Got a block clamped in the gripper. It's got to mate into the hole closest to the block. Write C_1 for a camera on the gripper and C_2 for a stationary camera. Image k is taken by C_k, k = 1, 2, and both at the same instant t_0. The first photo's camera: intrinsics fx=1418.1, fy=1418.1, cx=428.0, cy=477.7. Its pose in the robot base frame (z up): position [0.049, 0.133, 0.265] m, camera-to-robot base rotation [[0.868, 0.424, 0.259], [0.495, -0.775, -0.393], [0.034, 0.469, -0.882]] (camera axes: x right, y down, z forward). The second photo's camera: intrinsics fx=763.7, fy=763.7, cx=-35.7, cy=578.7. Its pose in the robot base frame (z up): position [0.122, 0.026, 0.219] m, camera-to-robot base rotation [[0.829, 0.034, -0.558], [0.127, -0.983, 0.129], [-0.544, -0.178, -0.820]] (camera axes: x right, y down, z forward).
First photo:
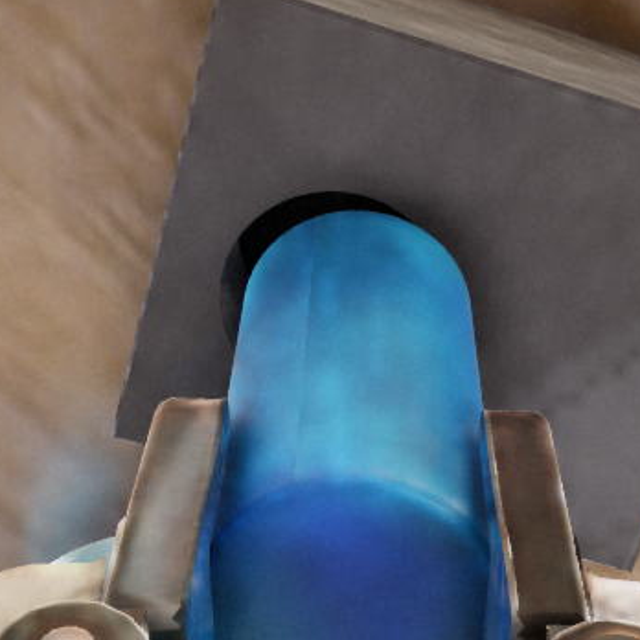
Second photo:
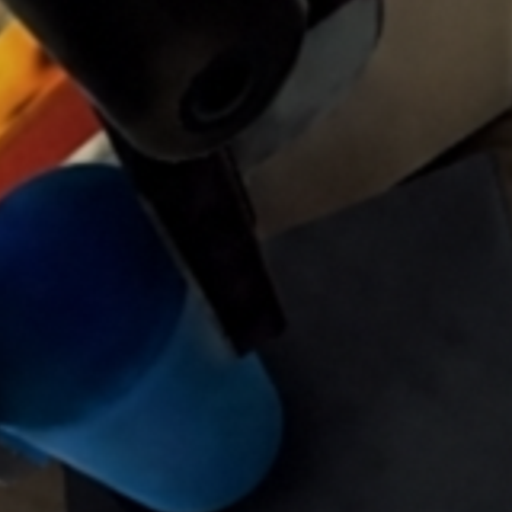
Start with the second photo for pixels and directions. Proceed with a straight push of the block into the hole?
Not yet. Swing the block's tail end 2° left and 6° up in the image, pivoting on its leading end. Move the block 3.0 mm left and 0.9 mm down in the image. Then guide it straight in.
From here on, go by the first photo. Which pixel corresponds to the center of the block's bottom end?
(357, 313)
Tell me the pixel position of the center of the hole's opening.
(333, 302)
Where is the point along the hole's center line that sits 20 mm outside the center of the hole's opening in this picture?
(329, 363)
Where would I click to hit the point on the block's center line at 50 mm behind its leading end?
(352, 545)
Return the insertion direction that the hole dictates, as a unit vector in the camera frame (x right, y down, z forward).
[-0.03, -0.47, 0.88]
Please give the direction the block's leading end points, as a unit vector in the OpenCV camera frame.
[-0.03, -0.56, 0.83]
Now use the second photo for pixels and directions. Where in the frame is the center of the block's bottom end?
(193, 433)
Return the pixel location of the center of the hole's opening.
(182, 448)
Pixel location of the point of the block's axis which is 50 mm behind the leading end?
(84, 328)
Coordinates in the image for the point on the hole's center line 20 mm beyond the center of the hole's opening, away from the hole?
(143, 408)
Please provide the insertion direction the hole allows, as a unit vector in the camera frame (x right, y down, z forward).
[0.54, 0.18, 0.82]
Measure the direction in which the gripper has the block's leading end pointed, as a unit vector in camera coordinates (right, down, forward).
[0.51, 0.08, 0.86]
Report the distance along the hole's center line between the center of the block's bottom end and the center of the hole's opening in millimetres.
3.5 mm
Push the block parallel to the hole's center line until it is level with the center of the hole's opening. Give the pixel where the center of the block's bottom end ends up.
(199, 440)
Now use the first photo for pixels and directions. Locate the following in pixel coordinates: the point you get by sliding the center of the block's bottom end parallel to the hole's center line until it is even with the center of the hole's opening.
(357, 304)
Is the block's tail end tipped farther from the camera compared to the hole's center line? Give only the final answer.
yes
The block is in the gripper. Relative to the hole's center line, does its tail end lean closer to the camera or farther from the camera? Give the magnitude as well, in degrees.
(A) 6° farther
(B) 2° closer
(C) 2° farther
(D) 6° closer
A
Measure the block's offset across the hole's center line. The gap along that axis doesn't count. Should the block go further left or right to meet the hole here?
left
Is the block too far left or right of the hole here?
right
